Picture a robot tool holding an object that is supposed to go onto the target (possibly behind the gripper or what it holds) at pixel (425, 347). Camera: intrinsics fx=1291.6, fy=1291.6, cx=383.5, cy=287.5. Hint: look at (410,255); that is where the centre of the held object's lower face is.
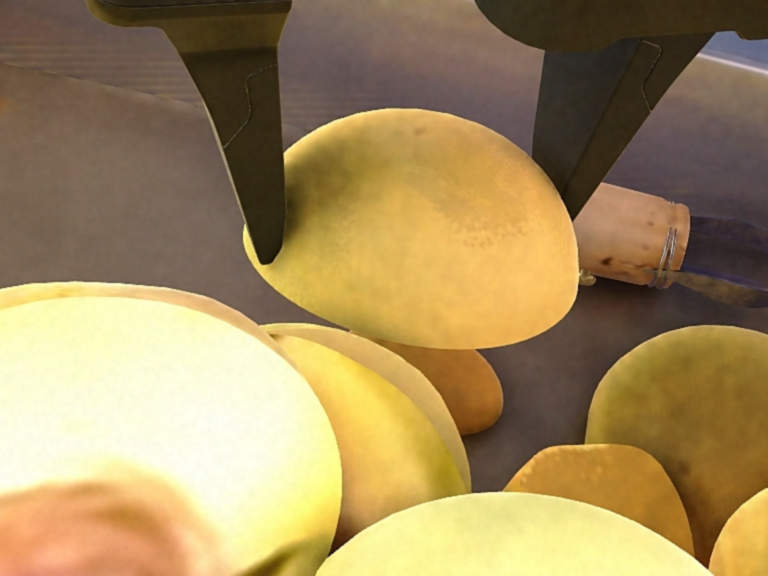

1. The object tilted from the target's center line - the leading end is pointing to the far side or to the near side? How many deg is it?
7° to the near side
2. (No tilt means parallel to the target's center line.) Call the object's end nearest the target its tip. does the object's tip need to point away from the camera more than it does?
yes
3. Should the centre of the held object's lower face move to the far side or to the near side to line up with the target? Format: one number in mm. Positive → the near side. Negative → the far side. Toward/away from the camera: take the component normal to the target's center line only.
-4.5
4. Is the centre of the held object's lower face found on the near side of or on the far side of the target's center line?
near side
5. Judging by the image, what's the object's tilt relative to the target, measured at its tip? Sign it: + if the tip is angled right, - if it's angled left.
4°
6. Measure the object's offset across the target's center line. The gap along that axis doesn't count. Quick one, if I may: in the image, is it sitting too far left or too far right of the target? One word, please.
left
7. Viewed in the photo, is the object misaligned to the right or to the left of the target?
Left
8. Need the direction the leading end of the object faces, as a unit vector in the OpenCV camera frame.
[-0.12, 0.78, 0.61]
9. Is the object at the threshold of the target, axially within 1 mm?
no
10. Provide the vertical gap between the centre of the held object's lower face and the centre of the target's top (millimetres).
30.6
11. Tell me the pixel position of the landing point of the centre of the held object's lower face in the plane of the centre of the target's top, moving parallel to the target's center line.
(386,352)
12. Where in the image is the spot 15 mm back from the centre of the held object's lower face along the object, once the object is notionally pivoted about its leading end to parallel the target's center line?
(423,201)
